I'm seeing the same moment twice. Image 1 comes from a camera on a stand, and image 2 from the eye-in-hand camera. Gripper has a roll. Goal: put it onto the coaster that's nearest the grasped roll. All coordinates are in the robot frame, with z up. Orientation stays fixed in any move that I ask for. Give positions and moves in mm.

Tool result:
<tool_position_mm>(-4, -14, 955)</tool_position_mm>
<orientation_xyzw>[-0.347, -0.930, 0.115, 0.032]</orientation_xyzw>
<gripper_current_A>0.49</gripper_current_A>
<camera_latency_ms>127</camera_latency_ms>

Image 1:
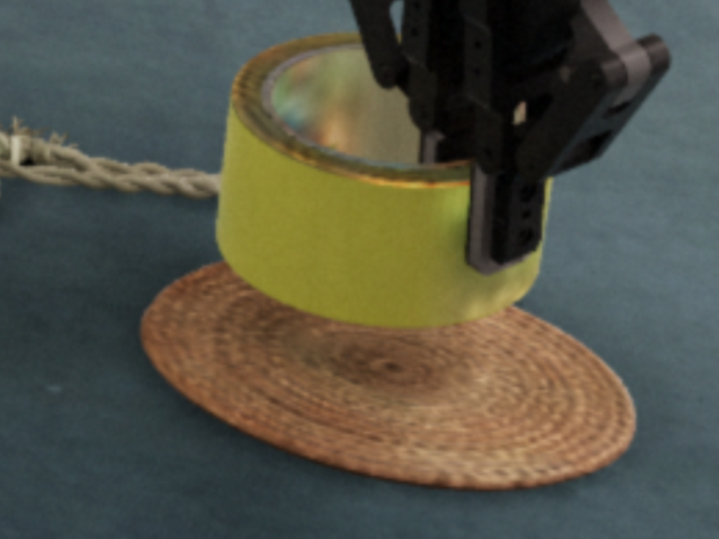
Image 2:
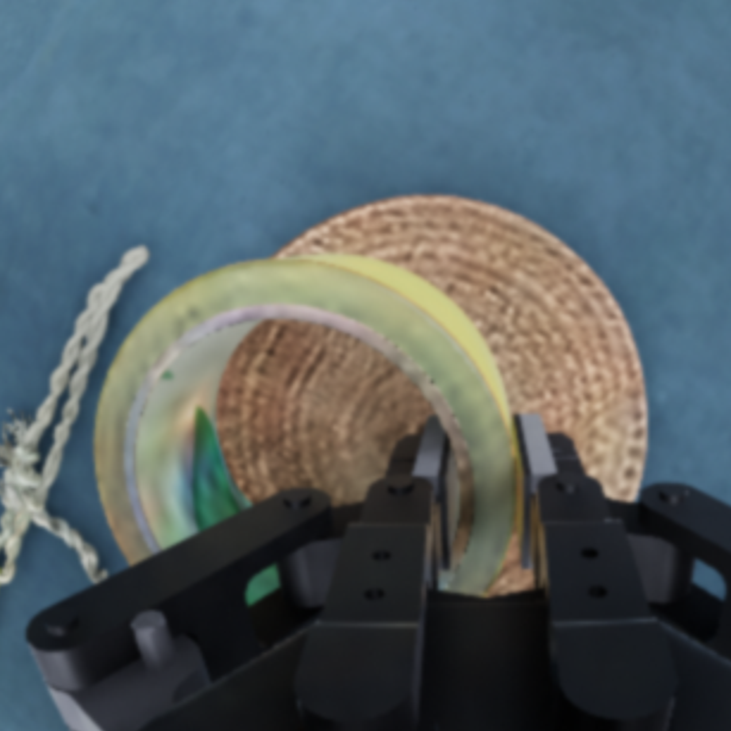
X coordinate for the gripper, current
-4 mm

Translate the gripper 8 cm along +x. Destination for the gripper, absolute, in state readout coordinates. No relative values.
(76, -14, 955)
